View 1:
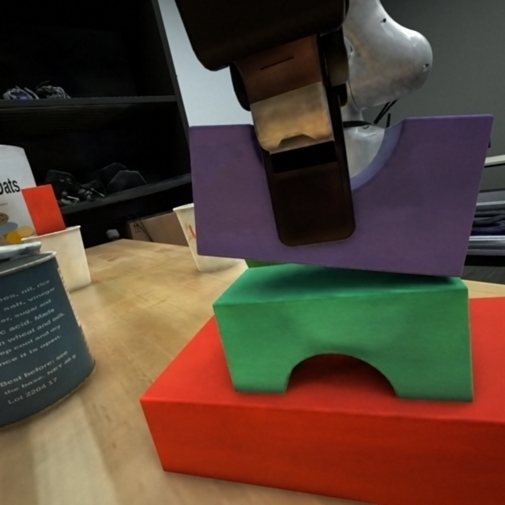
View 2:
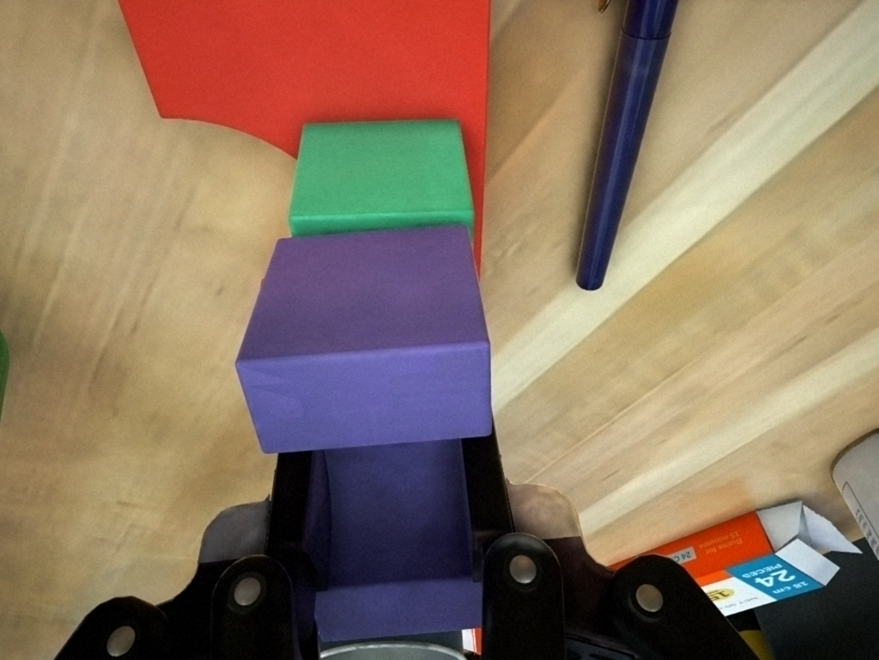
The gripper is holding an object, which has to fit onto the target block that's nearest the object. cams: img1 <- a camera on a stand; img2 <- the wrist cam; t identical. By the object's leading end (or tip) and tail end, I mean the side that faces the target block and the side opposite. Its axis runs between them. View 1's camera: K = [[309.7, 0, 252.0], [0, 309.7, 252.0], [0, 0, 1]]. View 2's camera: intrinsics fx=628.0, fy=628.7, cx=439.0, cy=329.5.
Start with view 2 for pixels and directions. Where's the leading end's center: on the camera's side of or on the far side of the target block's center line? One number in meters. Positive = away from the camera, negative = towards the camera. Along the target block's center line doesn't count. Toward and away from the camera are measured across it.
+0.0016

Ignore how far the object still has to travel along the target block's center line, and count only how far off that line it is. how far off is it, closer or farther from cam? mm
farther, 1.6 mm
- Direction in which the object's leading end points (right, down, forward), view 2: [-0.06, -0.57, 0.82]
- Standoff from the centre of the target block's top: 0.0097 m
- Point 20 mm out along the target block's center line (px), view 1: [319, 218]

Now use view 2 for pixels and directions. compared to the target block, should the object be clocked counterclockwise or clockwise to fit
clockwise

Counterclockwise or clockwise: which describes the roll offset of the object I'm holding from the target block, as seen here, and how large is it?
Counterclockwise, 2°.
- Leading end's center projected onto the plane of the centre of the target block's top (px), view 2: [392, 348]
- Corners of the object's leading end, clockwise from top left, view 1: [195, 256], [232, 229], [426, 240], [462, 278]
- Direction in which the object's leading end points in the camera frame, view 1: [0.01, 0.95, 0.31]
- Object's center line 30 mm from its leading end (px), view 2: [392, 481]
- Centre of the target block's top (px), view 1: [327, 274]
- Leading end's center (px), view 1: [319, 248]

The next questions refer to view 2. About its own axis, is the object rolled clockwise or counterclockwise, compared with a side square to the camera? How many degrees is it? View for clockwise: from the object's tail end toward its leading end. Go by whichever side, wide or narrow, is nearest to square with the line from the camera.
Counterclockwise, 6°
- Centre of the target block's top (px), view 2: [394, 343]

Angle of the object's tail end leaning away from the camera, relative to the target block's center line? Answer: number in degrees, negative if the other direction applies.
-12

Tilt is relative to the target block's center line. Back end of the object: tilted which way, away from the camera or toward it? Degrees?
Toward the camera, 12°

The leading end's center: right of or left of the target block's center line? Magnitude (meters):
Left, 0.0004 m
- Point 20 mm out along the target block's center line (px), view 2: [394, 413]
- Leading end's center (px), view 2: [392, 380]
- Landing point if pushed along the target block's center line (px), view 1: [323, 274]

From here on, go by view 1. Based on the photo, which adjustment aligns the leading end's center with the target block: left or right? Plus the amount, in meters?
Right, 0.0015 m

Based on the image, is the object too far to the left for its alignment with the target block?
Yes
